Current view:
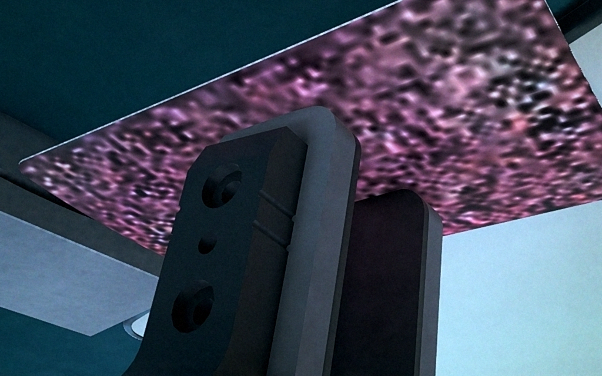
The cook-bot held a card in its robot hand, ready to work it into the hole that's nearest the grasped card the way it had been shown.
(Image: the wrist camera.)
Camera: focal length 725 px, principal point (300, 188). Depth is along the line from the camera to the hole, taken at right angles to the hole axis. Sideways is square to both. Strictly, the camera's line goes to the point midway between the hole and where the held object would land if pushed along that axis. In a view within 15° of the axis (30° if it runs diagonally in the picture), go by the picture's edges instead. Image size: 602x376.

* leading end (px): (134, 236)
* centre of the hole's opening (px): (53, 197)
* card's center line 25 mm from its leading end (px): (233, 207)
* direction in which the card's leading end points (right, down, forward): [-0.82, 0.24, 0.52]
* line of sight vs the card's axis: 45 degrees
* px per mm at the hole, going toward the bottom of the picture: 4.2
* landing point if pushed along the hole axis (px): (35, 292)

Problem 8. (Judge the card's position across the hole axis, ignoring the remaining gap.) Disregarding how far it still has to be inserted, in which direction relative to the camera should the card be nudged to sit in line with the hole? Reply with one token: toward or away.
away

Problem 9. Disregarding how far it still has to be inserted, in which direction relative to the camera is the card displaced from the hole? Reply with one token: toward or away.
toward

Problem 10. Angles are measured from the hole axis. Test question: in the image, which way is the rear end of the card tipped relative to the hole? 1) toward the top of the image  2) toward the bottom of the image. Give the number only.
2

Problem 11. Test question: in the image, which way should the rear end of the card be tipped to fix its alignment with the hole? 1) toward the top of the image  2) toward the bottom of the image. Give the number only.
1
